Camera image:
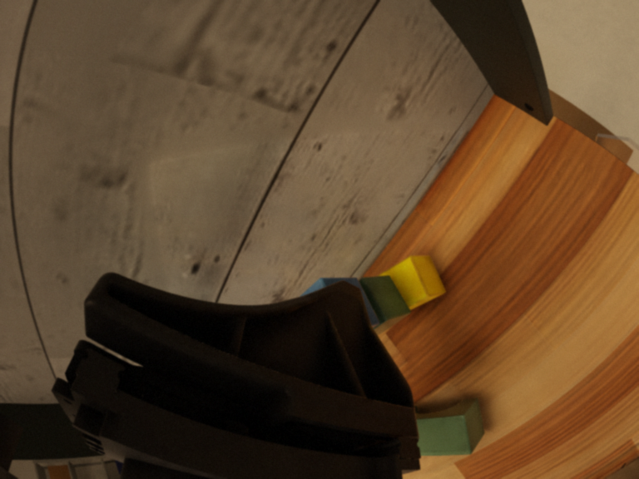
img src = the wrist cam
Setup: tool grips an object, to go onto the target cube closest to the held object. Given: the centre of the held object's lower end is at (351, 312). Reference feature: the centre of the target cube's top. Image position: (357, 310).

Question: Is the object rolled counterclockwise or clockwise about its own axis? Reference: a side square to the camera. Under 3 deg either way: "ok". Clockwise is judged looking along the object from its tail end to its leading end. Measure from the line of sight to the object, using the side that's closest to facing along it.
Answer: counterclockwise
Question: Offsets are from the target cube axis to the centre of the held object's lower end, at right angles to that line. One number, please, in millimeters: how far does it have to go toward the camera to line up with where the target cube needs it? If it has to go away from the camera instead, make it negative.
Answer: -1.6 mm
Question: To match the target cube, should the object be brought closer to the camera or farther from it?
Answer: Farther
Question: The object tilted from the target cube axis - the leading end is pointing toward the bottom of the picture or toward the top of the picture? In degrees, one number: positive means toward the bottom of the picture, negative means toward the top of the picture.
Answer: 1.8
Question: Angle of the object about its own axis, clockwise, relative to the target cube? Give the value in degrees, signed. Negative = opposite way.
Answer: 1.5
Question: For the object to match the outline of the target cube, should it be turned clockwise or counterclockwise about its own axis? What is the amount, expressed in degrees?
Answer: 1.5 deg counterclockwise
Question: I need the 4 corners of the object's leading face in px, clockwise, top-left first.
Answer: (325, 302), (357, 276), (381, 323), (345, 345)
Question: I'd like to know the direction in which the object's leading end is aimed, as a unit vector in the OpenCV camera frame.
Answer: [0.71, 0.09, 0.70]
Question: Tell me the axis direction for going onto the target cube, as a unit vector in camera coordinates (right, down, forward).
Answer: [0.72, 0.05, 0.69]
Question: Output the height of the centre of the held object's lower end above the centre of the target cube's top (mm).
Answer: 7.6
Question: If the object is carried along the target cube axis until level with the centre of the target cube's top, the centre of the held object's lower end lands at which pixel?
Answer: (359, 310)
